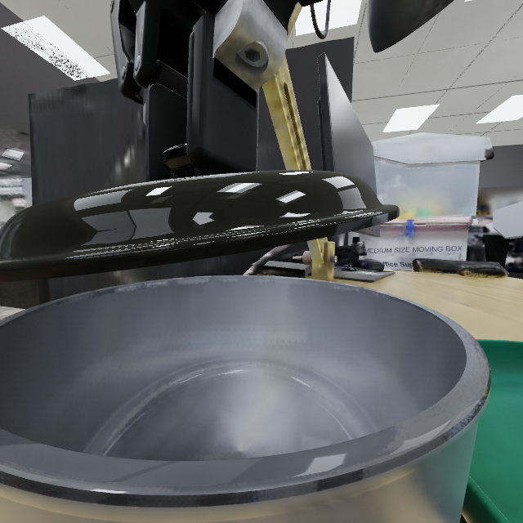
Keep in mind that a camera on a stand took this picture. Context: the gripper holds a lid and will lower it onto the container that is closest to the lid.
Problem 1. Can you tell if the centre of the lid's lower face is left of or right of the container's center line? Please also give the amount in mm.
left, 9.2 mm
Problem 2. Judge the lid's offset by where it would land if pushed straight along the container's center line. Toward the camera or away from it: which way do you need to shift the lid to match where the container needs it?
Toward
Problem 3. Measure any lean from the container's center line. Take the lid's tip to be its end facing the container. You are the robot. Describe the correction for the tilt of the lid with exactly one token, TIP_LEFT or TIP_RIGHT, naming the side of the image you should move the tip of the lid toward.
TIP_LEFT
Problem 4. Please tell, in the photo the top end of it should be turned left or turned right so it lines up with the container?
right
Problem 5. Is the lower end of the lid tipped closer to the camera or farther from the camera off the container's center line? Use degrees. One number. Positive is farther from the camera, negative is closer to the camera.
7
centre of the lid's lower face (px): (216, 231)
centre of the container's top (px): (241, 298)
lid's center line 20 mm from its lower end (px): (207, 178)
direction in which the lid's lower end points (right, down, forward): [0.13, 0.97, 0.21]
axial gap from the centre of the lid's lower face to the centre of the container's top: 24.1 mm
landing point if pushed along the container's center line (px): (216, 291)
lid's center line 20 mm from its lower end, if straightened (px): (216, 180)
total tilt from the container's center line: 12°
